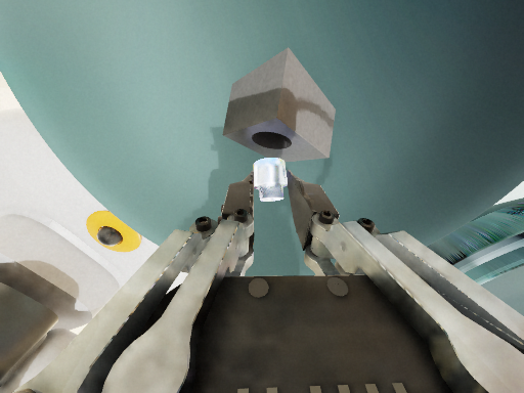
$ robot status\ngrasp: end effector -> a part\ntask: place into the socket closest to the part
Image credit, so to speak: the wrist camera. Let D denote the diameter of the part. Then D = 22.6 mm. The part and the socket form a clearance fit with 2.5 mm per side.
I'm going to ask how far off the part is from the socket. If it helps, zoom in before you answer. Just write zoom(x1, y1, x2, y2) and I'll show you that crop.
zoom(220, 130, 330, 240)
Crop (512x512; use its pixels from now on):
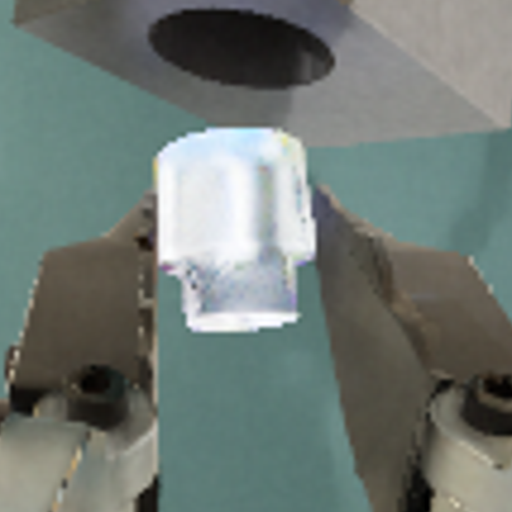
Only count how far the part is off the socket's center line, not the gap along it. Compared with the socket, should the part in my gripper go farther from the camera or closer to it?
It should go closer to the camera.
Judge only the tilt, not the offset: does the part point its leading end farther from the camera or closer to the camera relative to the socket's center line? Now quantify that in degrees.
6 degrees farther
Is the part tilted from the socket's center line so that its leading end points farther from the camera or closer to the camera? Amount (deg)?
6 degrees farther
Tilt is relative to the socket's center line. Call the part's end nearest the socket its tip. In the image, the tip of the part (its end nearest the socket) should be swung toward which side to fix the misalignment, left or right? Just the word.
right
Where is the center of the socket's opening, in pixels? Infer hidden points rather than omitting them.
(240, 52)
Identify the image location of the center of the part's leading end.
(228, 151)
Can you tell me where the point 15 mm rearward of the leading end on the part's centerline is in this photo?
(236, 247)
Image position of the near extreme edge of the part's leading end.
(231, 121)
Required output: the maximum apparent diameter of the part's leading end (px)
147
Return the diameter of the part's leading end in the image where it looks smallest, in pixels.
54
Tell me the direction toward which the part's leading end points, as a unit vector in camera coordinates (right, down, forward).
[-0.07, -0.98, 0.19]
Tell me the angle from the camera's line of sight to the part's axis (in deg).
68
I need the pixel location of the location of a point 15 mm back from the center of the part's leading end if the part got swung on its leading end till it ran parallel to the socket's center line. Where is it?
(212, 248)
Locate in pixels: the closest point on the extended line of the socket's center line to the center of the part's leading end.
(225, 144)
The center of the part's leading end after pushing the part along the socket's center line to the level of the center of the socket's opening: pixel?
(243, 61)
